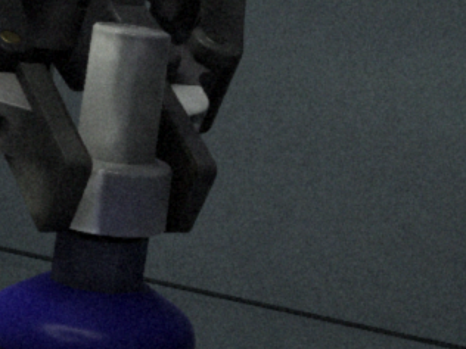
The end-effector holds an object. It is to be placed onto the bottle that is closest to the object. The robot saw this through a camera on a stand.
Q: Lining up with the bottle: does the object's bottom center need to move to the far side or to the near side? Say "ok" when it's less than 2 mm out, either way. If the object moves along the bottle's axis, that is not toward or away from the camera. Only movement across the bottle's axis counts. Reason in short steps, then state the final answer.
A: Bottom at x=105, y=221, bottle at x=103, y=232
Gap along the axis ≈ 2.7 mm
Pushed straight on, it lands at x=104, y=232
Its miss has a component of 0.3 px to the far side
Scale that way ≈ 0.87 px/mm
Offset = 0.3 / 0.87 = 0.3 mm
Final answer: ok
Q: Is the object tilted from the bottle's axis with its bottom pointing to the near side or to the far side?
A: far side
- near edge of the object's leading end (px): x=103, y=236
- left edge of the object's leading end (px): x=45, y=213
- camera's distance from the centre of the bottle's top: 34.2 cm
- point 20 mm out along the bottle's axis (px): x=115, y=150
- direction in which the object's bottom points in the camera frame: [-0.16, 0.97, 0.20]
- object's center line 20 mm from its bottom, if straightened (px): x=117, y=138
